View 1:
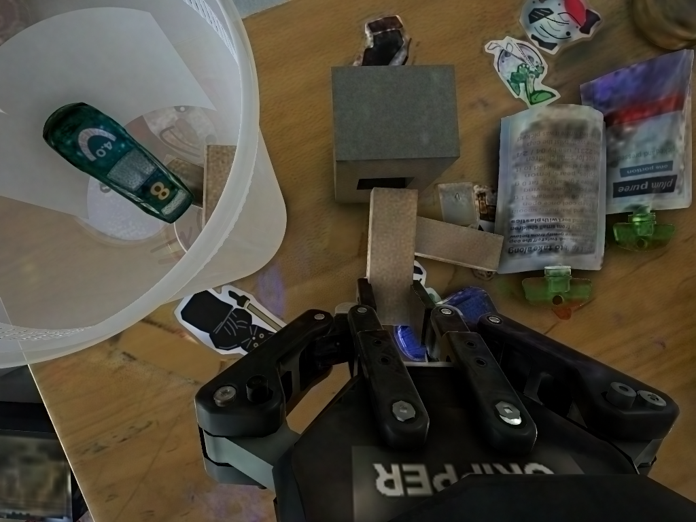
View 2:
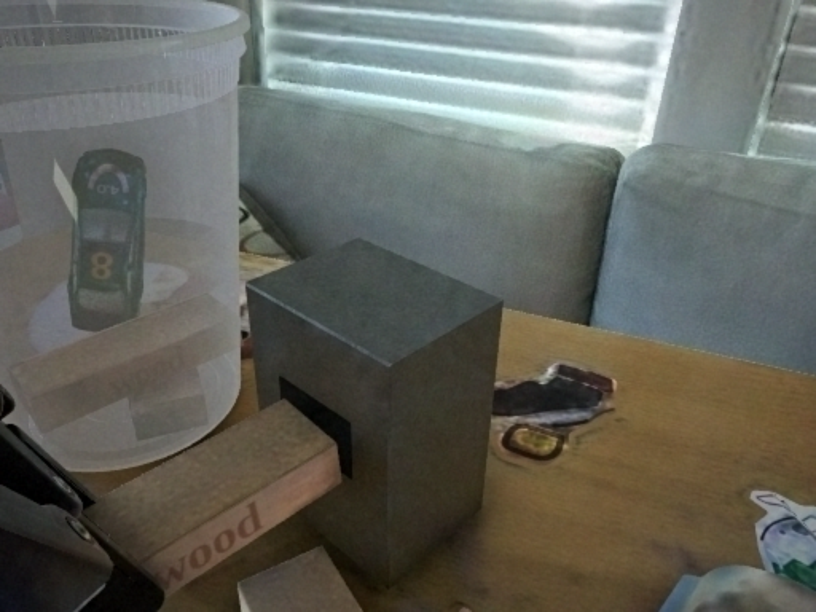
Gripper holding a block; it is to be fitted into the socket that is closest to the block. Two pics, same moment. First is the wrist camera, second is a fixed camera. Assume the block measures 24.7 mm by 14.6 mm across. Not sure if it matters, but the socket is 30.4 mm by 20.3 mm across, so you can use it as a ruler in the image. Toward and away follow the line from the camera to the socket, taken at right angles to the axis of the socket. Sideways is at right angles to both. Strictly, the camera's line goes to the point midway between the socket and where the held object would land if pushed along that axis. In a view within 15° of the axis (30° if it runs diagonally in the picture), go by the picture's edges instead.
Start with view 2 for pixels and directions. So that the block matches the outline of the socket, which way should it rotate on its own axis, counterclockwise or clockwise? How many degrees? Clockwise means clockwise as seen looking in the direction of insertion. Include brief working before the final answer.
Across its leading end, its midline runs from (288, 417) to (340, 463)
Matched to the socket, that would run from (288, 416) to (340, 463)
So it's rolled about 1° counterclockwise
Final answer: Clockwise, 1°

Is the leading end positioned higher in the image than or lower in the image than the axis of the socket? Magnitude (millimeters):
Lower, 2.7 mm

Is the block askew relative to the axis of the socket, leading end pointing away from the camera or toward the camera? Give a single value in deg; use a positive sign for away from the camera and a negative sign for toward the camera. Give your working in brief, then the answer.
If it were straight, the block would be seen about 62° from end-on
It's seen about 69° from end-on
Its rear end leans 69 - 62 = 7° away from the camera, so its leading end points toward the camera
Final answer: -7

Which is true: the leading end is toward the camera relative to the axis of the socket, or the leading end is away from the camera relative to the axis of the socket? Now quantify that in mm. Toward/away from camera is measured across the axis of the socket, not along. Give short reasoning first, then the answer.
View 2: leading end at (313, 439), socket at (314, 426)
View 1: leading end at (393, 190), socket at (384, 183)
Let g be the gap along the axis, d the offset away from view 2's camera, and s the offset downward in view 2
s ≈ 2.7 mm
In view 2 it looks 2.1 mm out along the axis: 0.88 g + 0.47 d = 2.1
In view 1 it looks 5.1 mm across the axis (right is positive): -0.81 d + 0.59 s = 5.1
Solving: g = 4.7 mm, d = -4.3 mm
Final answer: Toward, 4.3 mm
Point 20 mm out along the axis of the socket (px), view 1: (386, 218)
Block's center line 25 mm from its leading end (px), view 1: (391, 234)
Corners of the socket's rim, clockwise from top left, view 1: (359, 178), (415, 176), (405, 187), (356, 189)
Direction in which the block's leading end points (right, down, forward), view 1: [0.05, -1.00, -0.04]
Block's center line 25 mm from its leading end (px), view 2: (230, 487)
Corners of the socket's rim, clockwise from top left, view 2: (278, 374), (351, 422), (352, 480), (283, 429)
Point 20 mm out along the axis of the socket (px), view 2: (255, 462)
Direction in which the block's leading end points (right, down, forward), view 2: [0.75, -0.38, 0.54]
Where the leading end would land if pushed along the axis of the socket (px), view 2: (326, 431)
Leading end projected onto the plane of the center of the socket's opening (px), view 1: (393, 182)
